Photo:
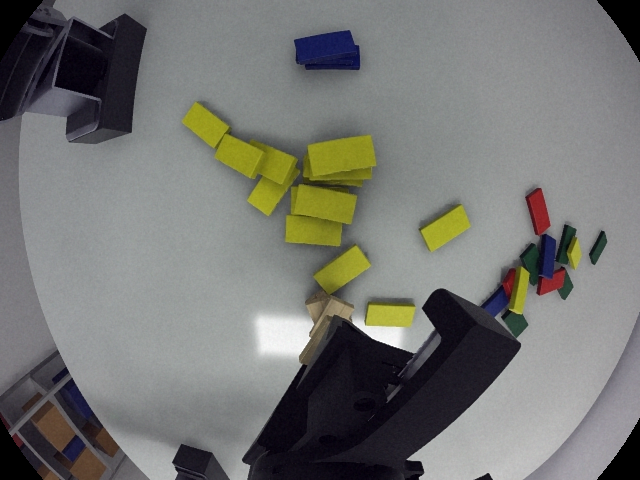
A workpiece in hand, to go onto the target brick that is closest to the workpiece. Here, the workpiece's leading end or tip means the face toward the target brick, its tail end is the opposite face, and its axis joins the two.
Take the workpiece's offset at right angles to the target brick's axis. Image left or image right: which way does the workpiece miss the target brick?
Image left
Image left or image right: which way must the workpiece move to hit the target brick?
Image right
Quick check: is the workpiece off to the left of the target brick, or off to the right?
It's off to the left.
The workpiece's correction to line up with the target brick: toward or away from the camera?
Away
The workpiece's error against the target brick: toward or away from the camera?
Toward
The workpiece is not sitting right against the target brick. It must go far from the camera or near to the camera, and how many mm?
Far from the camera, by 5.1 mm.
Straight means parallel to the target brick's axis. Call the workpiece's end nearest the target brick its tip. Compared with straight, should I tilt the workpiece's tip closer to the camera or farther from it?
Farther from the camera.
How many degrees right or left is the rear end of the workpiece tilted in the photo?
10° right.
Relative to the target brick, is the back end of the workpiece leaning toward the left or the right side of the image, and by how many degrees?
Toward the right side, 10 degrees
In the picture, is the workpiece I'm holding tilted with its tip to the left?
Yes
